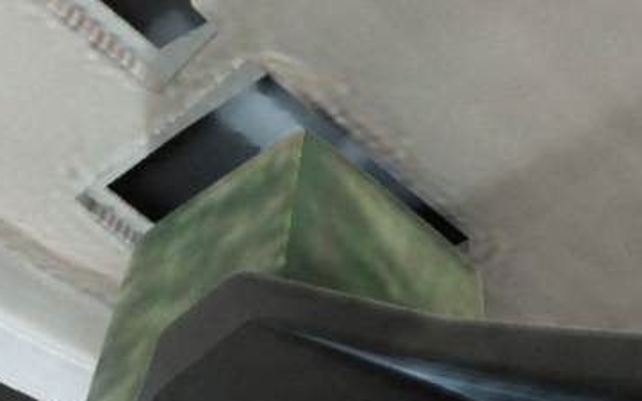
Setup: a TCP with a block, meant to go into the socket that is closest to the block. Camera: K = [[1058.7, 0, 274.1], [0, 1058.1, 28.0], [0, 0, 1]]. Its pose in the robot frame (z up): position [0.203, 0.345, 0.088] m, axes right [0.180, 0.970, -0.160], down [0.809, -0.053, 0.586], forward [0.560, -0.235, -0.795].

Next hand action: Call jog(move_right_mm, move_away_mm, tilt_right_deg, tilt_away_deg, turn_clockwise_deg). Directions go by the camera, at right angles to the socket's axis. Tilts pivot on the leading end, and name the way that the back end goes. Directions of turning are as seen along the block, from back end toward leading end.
jog(-4.9, 1.4, -2, 0, -2)
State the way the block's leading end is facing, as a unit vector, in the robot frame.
[-0.02, -0.03, -1.00]
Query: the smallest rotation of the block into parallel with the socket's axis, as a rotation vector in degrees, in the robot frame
[2, -1, 0]
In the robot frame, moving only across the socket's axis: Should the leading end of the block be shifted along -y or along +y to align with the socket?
-y
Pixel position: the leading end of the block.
[306, 250]
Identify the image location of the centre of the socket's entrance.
[269, 223]
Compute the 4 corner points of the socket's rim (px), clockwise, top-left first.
[70, 202], [250, 59], [480, 245], [284, 354]
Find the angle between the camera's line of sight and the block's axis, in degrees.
49
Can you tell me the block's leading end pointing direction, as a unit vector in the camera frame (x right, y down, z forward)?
[0.12, -0.60, 0.79]
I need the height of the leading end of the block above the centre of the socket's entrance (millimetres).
4.1
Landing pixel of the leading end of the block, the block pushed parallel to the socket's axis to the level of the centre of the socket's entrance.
[310, 224]
